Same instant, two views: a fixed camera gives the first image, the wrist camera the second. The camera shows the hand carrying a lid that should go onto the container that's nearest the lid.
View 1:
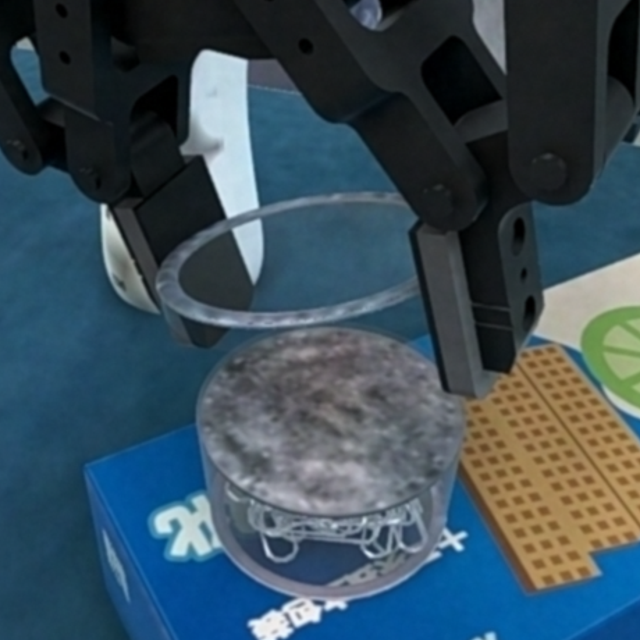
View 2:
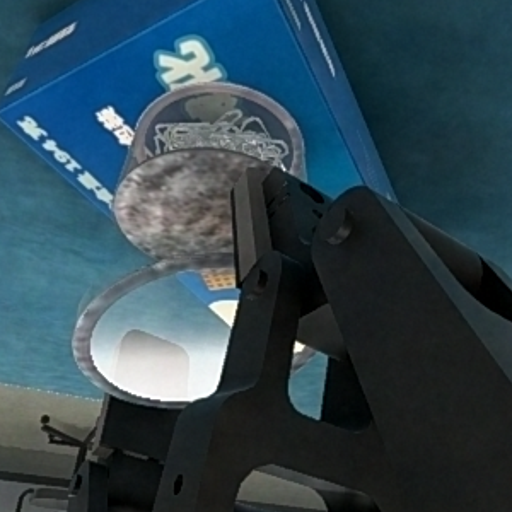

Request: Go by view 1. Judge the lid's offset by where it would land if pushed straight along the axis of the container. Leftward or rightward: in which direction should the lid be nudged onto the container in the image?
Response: Rightward

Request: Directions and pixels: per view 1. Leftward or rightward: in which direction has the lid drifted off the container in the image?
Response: Leftward

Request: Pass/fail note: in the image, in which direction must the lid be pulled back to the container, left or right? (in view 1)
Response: Right

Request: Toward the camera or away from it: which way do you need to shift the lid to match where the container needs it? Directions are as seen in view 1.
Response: Toward

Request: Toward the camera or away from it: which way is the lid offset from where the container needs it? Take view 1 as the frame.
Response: Away

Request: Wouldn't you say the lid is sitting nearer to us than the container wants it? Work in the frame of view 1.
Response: No

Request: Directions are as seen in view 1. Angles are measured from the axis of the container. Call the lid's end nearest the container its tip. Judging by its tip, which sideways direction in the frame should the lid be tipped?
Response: Left

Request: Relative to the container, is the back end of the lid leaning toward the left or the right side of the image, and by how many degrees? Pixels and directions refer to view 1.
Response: Toward the left side, 10 degrees

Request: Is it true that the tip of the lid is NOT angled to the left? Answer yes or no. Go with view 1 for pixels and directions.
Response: yes

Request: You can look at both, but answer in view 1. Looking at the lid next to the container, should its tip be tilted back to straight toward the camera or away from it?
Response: Its tip should be tilted back away from the camera.

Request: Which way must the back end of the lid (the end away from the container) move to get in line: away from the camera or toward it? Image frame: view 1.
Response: Toward it
